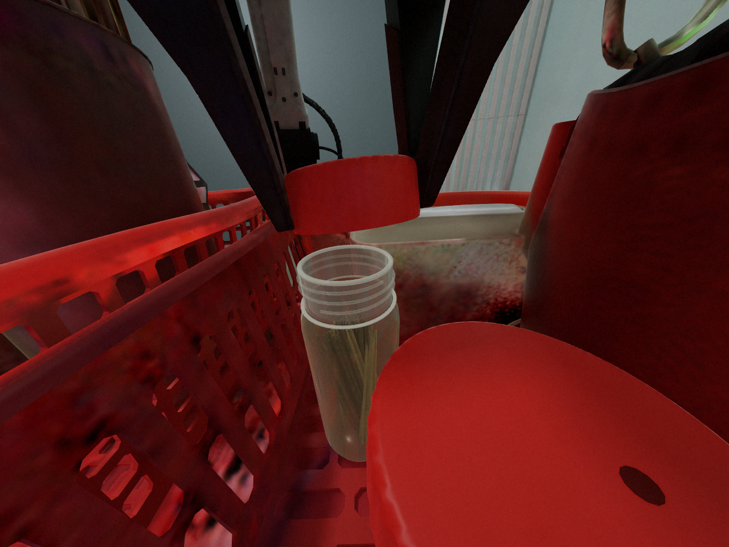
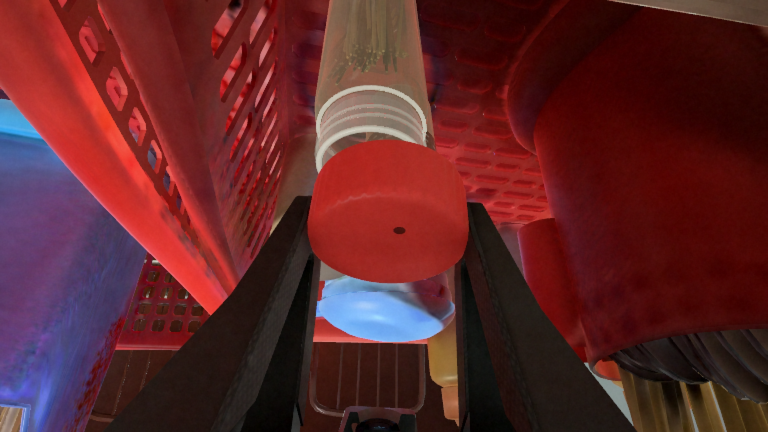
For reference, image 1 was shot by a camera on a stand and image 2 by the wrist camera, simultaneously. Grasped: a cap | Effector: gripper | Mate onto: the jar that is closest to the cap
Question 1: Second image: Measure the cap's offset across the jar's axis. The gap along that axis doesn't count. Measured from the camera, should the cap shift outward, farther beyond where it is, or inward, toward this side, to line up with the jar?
Outward
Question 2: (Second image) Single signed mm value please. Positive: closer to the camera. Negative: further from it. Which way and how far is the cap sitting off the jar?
1.9
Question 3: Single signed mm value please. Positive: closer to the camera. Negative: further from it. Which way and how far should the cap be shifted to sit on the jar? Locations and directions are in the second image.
-1.9
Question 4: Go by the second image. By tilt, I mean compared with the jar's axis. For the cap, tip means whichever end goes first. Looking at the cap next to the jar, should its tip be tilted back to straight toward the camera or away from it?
Its tip should be tilted back toward the camera.
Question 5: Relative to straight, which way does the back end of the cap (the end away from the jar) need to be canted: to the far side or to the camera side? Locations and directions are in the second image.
Far side
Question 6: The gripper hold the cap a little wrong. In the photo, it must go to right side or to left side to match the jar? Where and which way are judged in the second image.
Left side
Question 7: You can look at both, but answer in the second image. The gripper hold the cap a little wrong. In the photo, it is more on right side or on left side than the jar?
Right side
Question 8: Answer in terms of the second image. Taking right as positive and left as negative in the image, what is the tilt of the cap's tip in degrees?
3°
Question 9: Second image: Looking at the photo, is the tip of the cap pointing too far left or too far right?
It's pointing too far right.
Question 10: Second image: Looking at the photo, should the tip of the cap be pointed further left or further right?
It should be pointed further left.
